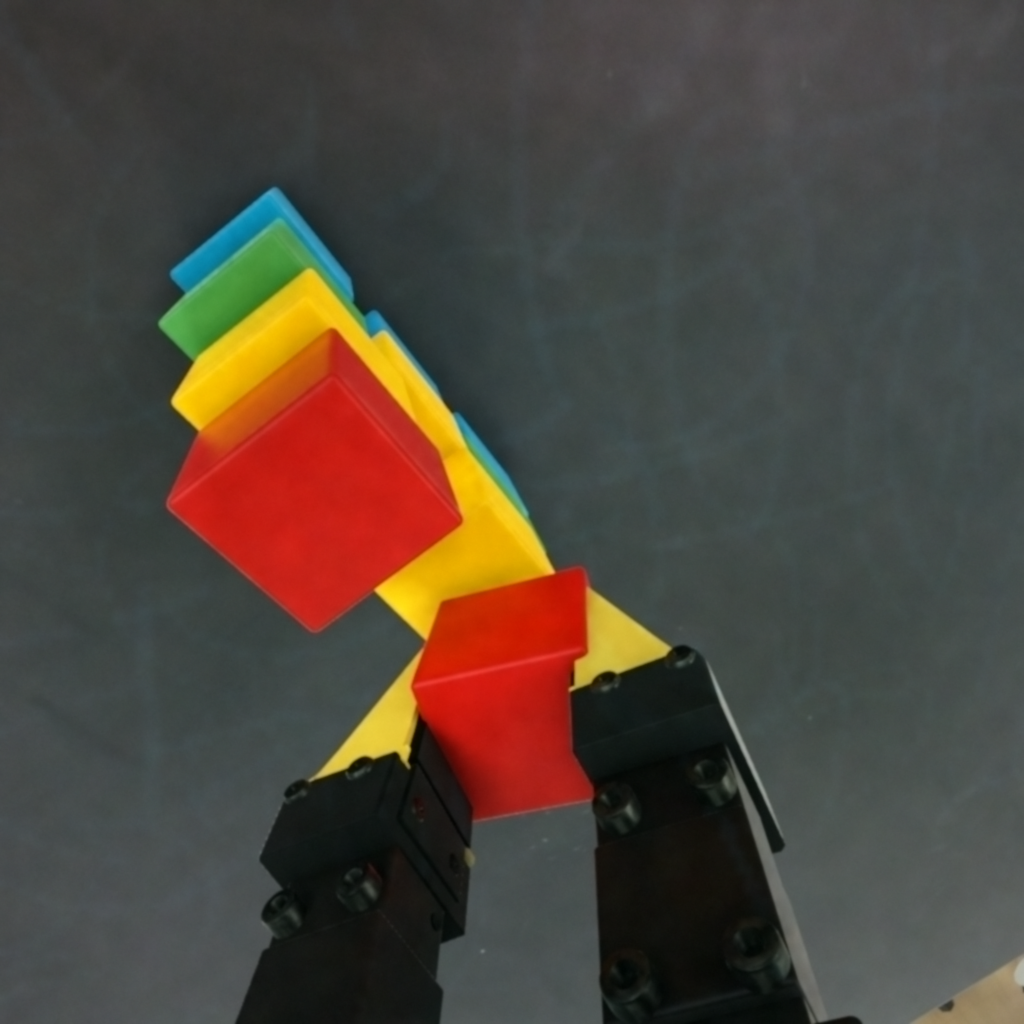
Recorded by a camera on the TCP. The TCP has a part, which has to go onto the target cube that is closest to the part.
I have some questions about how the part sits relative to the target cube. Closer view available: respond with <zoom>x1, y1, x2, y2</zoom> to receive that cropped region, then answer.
<zoom>330, 350, 760, 780</zoom>
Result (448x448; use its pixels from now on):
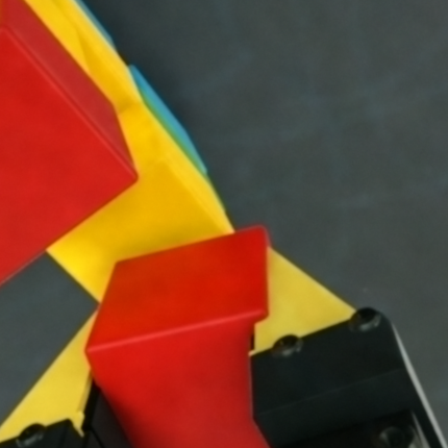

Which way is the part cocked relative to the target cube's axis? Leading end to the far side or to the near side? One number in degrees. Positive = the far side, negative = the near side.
11

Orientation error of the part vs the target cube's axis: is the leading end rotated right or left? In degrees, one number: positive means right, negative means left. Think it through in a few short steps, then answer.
Leading end at (209, 308)
20 mm back along its center line: (203, 370)
If it were straight, that would be at (238, 378)
The difference has a component of 30.0 px left
At about 5.84 px/mm, that's 30.0 / 5.84 = 5.1 mm
Its tail end leans asin(5.1 / 20) = 15° that way, so its leading end points right
Answer: 15

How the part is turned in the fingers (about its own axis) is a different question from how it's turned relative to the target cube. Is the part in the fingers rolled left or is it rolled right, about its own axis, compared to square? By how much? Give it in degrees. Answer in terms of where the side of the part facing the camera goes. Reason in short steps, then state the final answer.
Across its leading end, its midline runs from (137, 324) to (284, 291)
Square in the fingers, that would run from (142, 333) to (280, 281)
So it's rolled about 8° right
Answer: right, 8 degrees

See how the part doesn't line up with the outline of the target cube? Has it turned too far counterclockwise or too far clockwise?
clockwise

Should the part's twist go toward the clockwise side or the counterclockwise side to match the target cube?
counterclockwise

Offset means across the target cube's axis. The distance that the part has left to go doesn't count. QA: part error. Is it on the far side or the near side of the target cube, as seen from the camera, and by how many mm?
Far side, 10.5 mm
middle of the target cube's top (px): (147, 250)
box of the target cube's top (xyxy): [39, 154, 247, 335]
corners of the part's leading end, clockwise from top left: (113, 259), (264, 222), (303, 354), (161, 384)
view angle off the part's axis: 32 degrees
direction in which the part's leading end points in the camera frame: [0.08, -0.36, 0.93]
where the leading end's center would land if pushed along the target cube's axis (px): (197, 276)
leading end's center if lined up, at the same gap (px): (157, 281)
